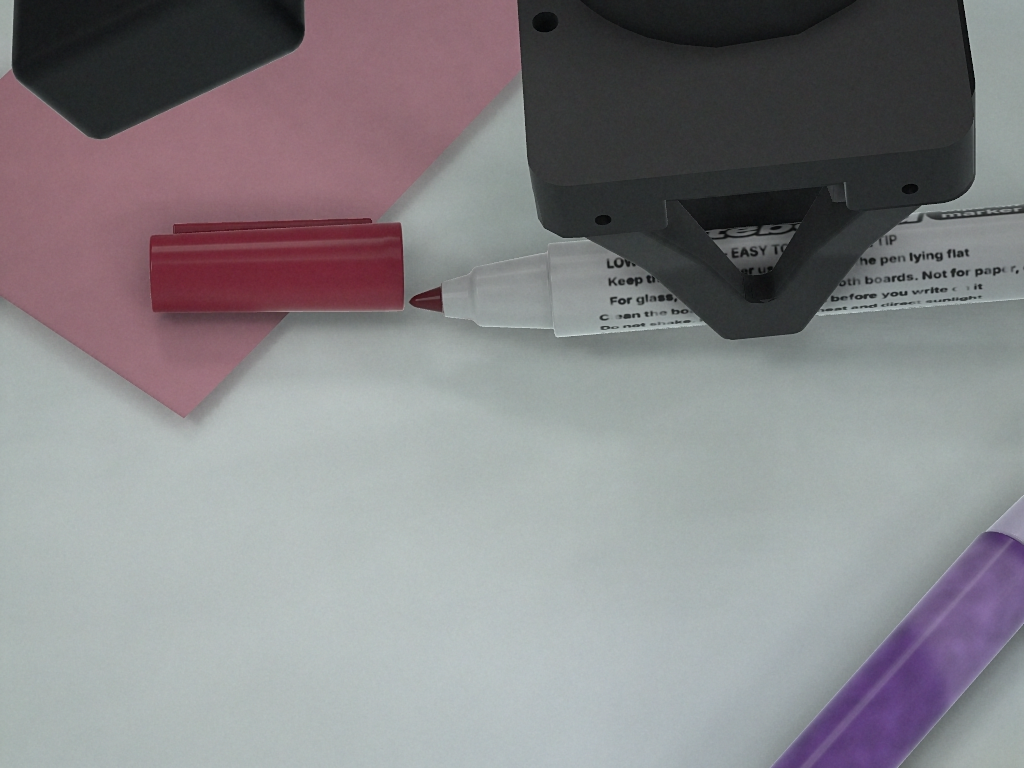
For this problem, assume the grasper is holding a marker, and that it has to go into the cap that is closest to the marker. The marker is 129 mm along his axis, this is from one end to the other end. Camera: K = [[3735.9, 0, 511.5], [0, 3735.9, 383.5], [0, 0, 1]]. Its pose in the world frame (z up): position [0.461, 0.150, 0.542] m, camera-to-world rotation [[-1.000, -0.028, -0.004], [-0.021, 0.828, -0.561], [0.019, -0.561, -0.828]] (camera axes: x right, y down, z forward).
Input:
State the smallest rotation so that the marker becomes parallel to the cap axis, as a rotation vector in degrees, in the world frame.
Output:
[0, -6, 0]
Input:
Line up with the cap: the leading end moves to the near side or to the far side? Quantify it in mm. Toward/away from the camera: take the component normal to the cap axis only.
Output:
Can't tell exactly from this view: somewhere between 12 mm to the near side and 19 mm to the far side. I'd look again from closer, or from another side.
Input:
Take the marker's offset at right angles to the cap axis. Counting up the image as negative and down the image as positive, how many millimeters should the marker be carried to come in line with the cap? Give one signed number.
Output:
-6 mm
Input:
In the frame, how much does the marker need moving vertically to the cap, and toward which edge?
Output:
6 mm, toward the top edge
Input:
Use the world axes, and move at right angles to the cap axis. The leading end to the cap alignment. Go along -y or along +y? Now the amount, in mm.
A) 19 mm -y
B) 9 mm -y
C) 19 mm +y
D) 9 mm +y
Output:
B
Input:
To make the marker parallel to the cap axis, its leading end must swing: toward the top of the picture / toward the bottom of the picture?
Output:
up
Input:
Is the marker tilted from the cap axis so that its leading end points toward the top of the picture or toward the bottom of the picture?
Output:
down
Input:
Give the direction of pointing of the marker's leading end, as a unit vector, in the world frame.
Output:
[0.99, 0.07, -0.09]
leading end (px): (408, 302)
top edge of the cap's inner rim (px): (401, 227)
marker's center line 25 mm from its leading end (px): (551, 290)
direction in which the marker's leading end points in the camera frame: [-1.00, 0.08, 0.04]
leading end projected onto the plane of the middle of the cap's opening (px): (404, 302)
